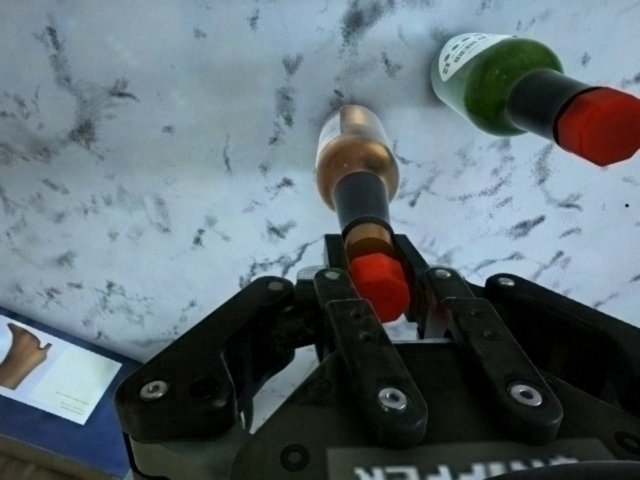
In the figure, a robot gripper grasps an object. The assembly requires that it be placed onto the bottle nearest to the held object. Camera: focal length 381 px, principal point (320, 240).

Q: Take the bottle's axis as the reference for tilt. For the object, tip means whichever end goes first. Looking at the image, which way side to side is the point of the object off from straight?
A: Left
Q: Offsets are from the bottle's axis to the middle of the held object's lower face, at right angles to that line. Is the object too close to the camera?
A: No.
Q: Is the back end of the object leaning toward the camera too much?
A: No
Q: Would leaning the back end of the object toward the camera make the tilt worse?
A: No
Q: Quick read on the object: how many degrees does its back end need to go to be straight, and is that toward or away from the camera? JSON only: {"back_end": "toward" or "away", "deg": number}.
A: {"back_end": "toward", "deg": 3}
